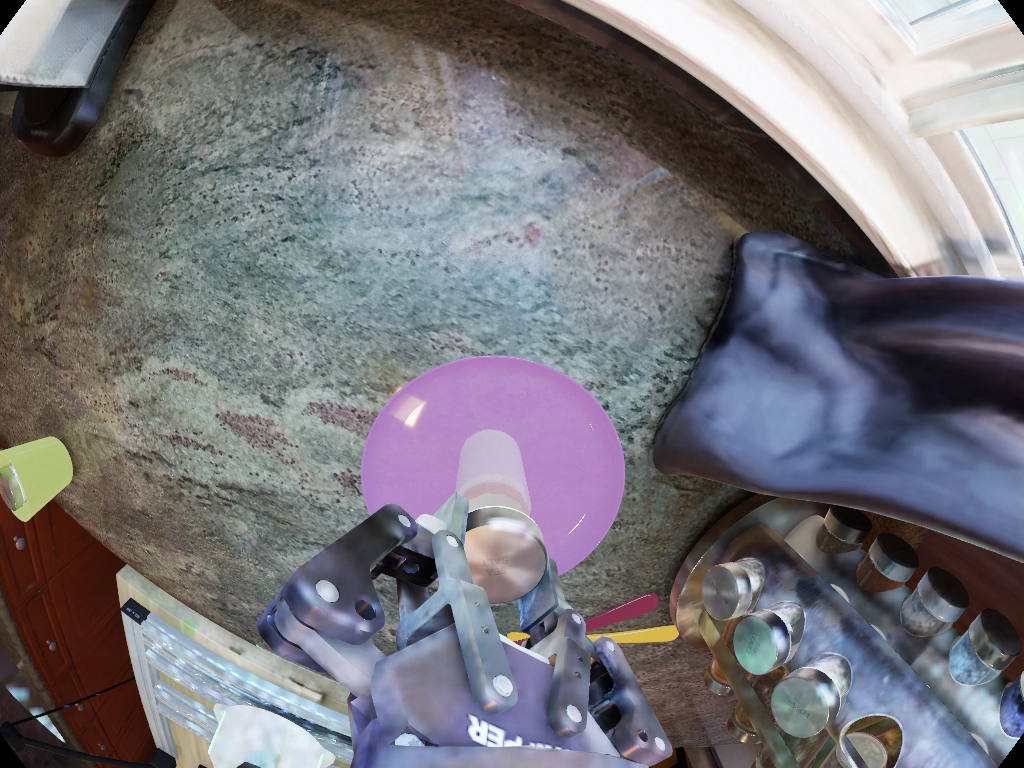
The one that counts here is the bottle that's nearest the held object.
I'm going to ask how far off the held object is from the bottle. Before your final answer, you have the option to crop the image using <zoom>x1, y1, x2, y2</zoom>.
<zoom>400, 400, 620, 620</zoom>
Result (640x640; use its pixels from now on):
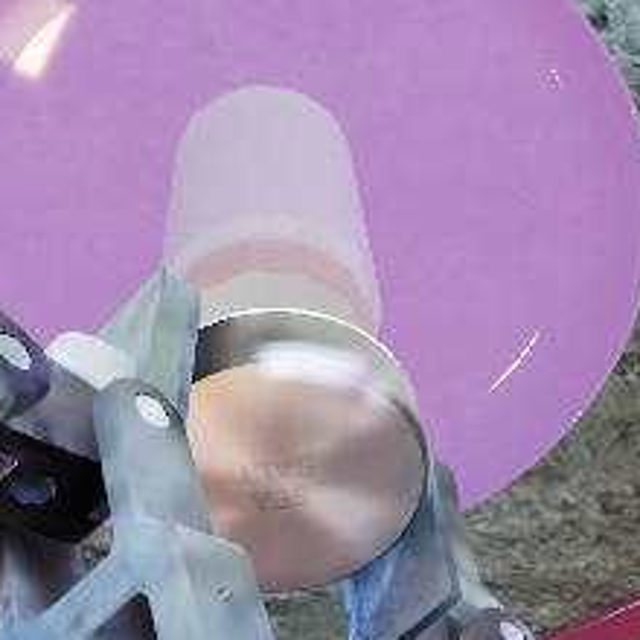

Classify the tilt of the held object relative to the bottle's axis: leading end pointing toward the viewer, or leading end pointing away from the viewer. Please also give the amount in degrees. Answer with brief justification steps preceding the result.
If it were straight, the held object would be seen about 36° from end-on
It's seen about 34° from end-on
Its back end leans 36 - 34 = 2° toward the viewer, so its leading end points away from the viewer
Answer: away, 2°

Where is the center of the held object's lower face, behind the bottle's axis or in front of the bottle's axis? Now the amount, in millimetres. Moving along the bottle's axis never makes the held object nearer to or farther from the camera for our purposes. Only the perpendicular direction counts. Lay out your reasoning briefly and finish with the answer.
Leading end at (274, 431), bottle at (269, 356)
Gap along the axis ≈ 32.1 mm
Pushed straight on, it lands at (270, 327)
Its miss has a component of 29.7 px toward the viewer
Scale that way ≈ 4.73 px/mm
Offset = 29.7 / 4.73 = 6.3 mm
Answer: in front, 6.3 mm

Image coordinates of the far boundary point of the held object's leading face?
(278, 541)

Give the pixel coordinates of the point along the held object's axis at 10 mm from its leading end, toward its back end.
(277, 468)

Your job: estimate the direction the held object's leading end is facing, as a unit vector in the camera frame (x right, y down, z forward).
[-0.08, -0.21, 0.97]

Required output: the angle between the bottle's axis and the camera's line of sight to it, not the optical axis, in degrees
32°

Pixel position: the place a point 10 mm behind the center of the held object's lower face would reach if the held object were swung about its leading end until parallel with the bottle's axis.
(276, 469)
